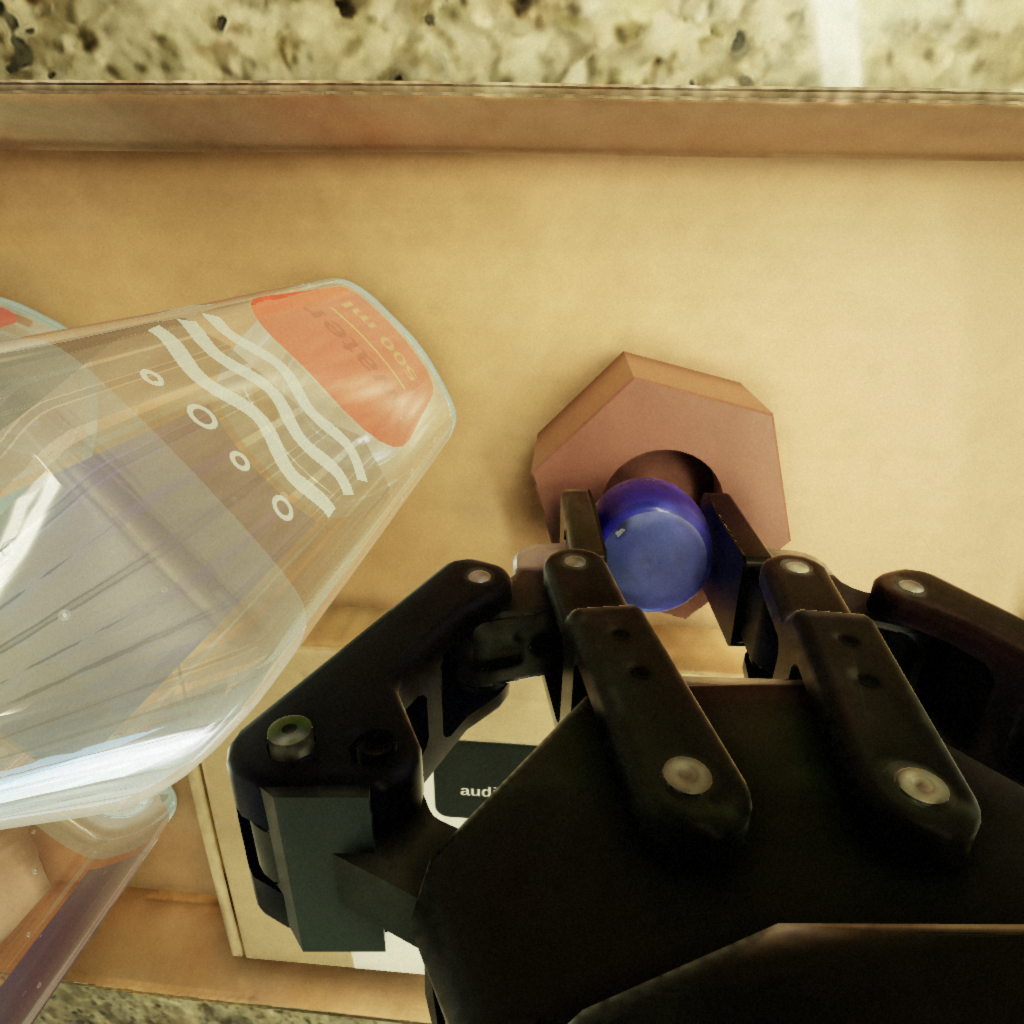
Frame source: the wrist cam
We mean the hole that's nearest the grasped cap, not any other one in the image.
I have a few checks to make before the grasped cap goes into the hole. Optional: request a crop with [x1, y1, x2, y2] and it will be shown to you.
[510, 430, 760, 680]
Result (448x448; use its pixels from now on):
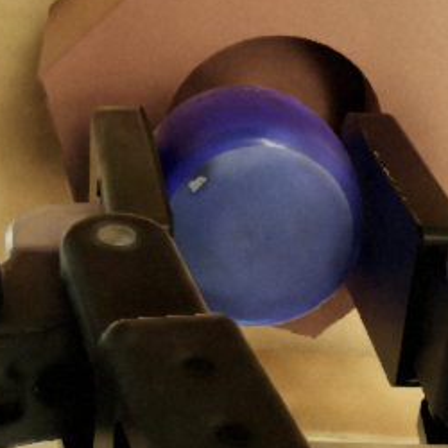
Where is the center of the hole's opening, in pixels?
[271, 138]
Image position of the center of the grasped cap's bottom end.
[238, 178]
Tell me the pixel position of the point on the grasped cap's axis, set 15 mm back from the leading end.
[250, 216]
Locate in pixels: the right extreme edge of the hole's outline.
[381, 110]
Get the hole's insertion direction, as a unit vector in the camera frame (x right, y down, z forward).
[0.09, -0.40, 0.91]
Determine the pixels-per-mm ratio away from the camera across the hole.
6.2
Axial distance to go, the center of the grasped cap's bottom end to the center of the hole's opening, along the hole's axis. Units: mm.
1.7 mm
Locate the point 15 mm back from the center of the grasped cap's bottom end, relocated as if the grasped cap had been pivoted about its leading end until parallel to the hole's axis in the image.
[249, 225]
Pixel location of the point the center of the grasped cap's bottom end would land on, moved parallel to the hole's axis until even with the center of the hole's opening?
[237, 173]
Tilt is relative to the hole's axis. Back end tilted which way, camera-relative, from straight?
Toward the camera.
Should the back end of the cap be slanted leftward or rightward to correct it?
It should be slanted leftward.
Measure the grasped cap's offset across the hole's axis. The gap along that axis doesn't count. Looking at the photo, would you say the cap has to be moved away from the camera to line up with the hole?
No
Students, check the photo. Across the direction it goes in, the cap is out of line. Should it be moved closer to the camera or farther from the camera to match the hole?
Closer
